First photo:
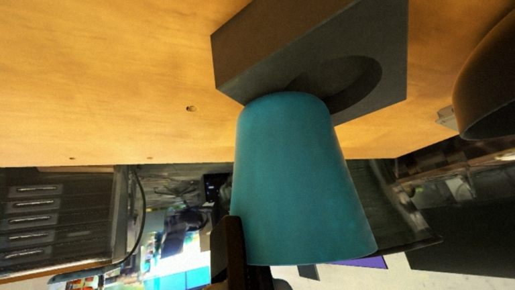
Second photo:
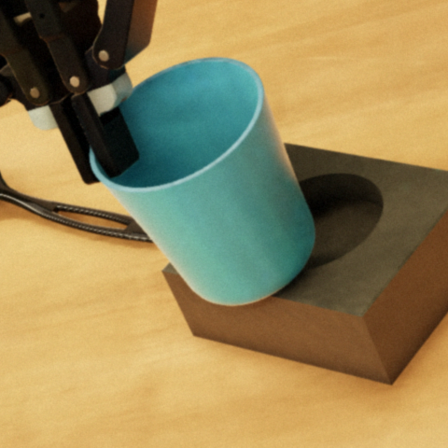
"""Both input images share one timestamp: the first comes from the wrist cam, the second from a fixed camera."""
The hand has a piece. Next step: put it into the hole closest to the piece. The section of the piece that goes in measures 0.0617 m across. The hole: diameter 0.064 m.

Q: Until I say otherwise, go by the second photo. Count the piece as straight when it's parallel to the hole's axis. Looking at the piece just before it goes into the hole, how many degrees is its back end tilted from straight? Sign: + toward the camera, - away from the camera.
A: +3°
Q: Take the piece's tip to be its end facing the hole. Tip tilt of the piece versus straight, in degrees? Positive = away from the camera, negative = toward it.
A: +3°
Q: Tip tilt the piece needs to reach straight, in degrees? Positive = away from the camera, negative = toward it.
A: -3°
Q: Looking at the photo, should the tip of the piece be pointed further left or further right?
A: It should be pointed further left.
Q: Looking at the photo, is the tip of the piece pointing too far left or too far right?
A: It's pointing too far right.
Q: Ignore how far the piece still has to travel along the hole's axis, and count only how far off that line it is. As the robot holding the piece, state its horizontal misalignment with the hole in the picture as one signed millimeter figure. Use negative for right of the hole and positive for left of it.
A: +29.2 mm
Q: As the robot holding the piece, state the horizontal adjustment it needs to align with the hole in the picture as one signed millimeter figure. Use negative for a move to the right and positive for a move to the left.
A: -29.2 mm
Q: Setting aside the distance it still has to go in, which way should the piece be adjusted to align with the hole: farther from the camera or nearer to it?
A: Farther
